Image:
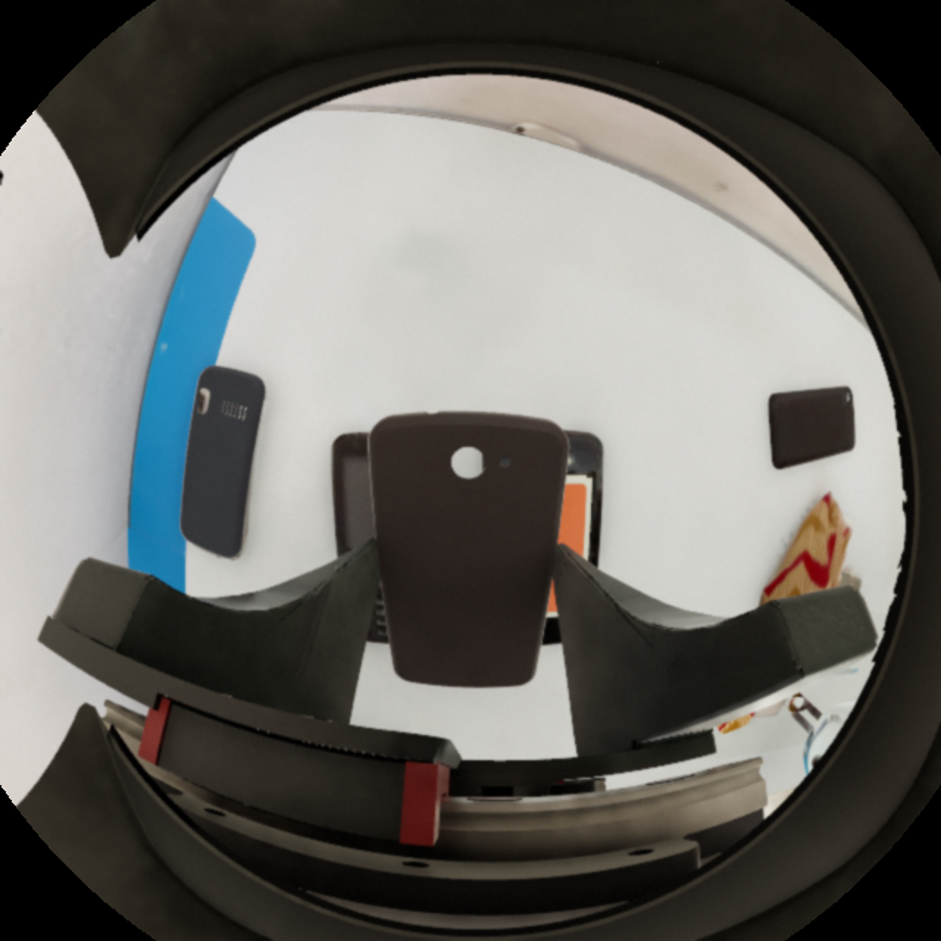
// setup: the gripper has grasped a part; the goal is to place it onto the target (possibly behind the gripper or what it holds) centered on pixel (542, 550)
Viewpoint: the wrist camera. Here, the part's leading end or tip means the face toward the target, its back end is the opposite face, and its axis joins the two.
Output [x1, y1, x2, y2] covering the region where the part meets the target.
[180, 300, 670, 790]
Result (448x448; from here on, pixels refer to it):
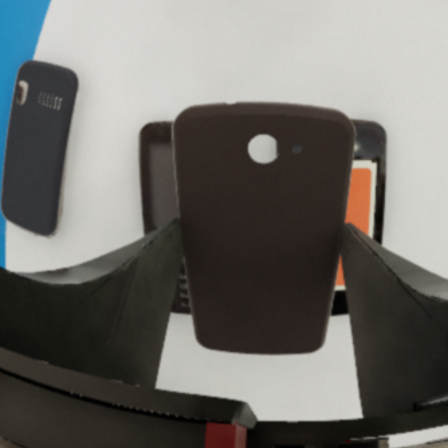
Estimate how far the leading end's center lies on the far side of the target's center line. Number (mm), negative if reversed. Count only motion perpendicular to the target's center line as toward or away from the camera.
-20.7
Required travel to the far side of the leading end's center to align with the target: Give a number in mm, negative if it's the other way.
20.7
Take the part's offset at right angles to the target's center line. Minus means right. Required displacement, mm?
-37.8 mm
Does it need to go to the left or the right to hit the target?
right
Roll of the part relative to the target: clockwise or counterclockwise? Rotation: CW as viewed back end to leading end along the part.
Clockwise
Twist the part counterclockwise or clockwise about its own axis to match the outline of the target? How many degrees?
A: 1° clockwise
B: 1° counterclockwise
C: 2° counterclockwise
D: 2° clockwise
C
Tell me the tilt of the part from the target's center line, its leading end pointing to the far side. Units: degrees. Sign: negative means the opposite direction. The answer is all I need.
-12
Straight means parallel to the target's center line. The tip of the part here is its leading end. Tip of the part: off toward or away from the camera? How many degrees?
Toward, 12°
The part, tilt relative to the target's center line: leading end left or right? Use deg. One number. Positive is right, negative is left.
4
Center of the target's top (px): [331, 229]
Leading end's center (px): [261, 252]
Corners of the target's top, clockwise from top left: [286, 159], [377, 158], [369, 288], [286, 293]
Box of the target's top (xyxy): [286, 158, 377, 293]
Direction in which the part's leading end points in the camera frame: [0.03, -0.35, 0.94]
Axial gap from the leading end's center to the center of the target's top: 60.7 mm
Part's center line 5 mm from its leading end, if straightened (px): [261, 257]
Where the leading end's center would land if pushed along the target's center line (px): [263, 213]
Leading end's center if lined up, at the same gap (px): [352, 272]
